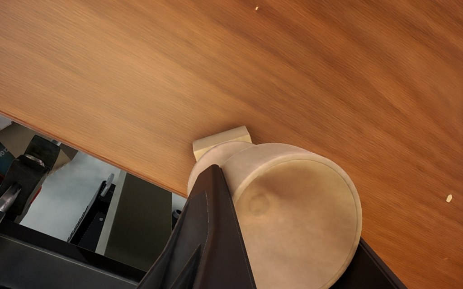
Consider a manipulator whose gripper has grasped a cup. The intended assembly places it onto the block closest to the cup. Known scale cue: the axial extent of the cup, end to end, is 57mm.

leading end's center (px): x=233, y=187
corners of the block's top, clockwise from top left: x=192, y=151, x=250, y=133, x=263, y=183, x=209, y=200

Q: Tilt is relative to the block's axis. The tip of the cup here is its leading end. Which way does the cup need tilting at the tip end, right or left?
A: Right

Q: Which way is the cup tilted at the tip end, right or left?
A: Left
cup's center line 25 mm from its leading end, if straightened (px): x=242, y=218
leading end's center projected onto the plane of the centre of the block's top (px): x=226, y=163
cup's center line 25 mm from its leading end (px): x=254, y=202
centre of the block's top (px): x=229, y=168
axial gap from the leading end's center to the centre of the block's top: 25.5 mm

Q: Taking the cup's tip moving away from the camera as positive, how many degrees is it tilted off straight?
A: 10°

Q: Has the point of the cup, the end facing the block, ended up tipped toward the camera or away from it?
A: Away from it
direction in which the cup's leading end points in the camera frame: [-0.32, -0.12, 0.94]

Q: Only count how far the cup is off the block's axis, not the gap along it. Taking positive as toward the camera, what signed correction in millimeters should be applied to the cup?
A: -2.9 mm

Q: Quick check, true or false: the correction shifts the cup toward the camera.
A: False
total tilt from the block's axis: 17°
